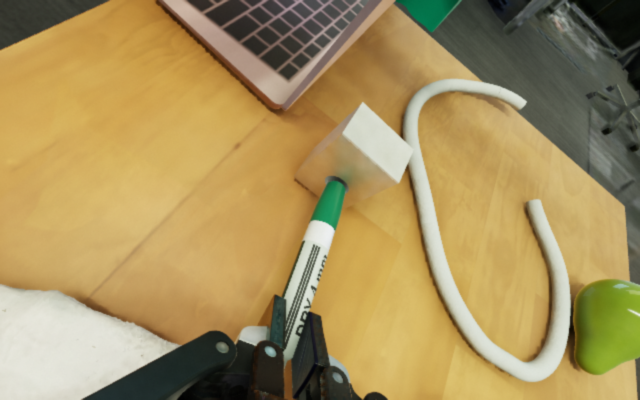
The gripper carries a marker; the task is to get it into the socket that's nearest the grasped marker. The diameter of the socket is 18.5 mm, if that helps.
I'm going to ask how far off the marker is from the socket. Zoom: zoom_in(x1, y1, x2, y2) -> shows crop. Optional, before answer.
zoom_in(280, 140, 410, 270)
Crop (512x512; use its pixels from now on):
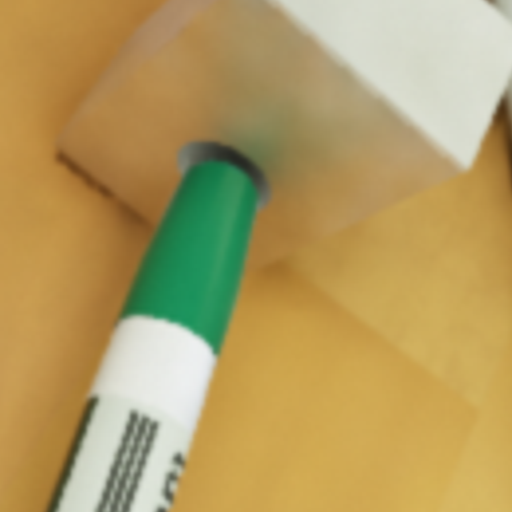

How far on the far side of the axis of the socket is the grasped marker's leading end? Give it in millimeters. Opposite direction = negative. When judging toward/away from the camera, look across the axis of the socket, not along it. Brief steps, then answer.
Leading end at (223, 180), socket at (223, 177)
Gap along the axis ≈ 1.7 mm
Pushed straight in, it lands at (227, 173)
Its miss has a component of 5.5 px toward the camera
Scale that way ≈ 3.17 px/mm
Offset = 5.5 / 3.17 = 1.7 mm
So: -1.7
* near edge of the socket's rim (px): (238, 151)
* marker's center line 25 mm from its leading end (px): (179, 298)
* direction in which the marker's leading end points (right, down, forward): [0.32, -0.80, 0.50]
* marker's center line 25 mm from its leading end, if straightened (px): (160, 289)
